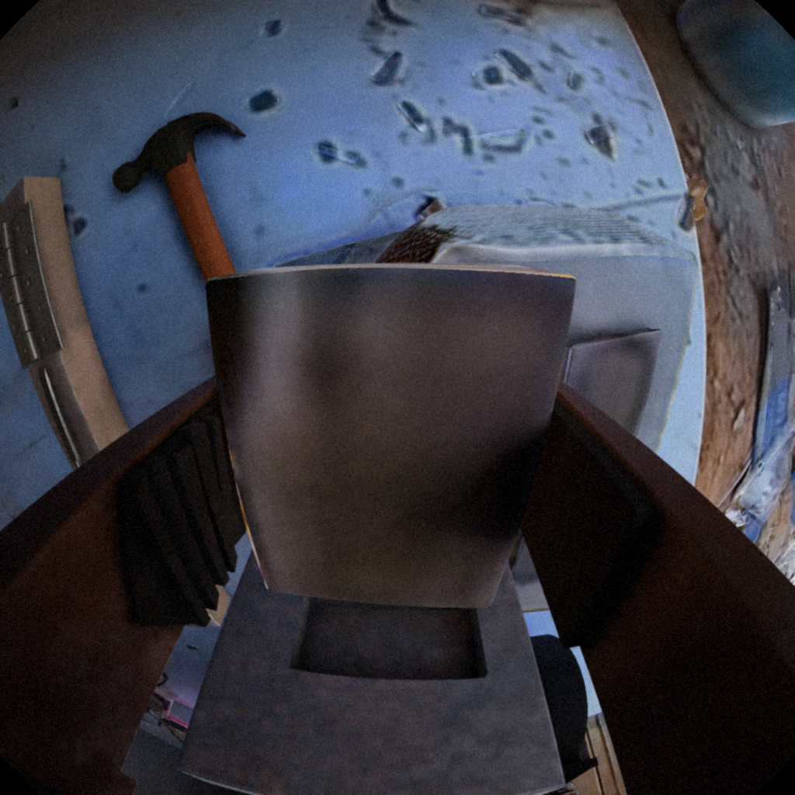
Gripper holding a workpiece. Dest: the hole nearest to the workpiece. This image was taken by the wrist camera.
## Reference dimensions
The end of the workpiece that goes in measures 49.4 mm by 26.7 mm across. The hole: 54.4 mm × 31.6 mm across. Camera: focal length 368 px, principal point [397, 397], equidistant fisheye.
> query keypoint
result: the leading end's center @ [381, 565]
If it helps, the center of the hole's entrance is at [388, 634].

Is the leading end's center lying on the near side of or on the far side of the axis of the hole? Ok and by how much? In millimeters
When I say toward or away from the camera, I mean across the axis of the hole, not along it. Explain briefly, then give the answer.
Leading end at [381, 565], hole at [388, 634]
Gap along the axis ≈ 30.9 mm
Pushed straight in, it lands at [382, 629]
Its miss has a component of 4.8 px to the far side
Scale that way ≈ 2.77 px/mm
Offset = 4.8 / 2.77 = 1.7 mm
Answer: Far side, 1.7 mm

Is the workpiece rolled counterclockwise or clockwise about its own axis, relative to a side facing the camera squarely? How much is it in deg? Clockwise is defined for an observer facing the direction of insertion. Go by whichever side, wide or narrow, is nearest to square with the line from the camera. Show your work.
Across its leading end, its midline runs from [282, 557] to [482, 566]
Square to the camera, that would run from [281, 559] to [481, 564]
So it's rolled about 2° clockwise
Answer: Clockwise, 2°

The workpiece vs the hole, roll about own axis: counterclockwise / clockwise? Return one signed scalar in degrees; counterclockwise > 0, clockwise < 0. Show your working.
Across its leading end, its midline runs from [282, 557] to [482, 566]
Matched to the hole, that would run from [282, 558] to [482, 565]
So it's rolled about 1° clockwise
Answer: -1
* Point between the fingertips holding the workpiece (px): [387, 447]
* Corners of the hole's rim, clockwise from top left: [306, 588], [473, 592], [488, 676], [288, 672]
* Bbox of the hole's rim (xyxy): [288, 588, 488, 676]
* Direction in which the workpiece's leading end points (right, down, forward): [-0.04, 0.92, 0.39]
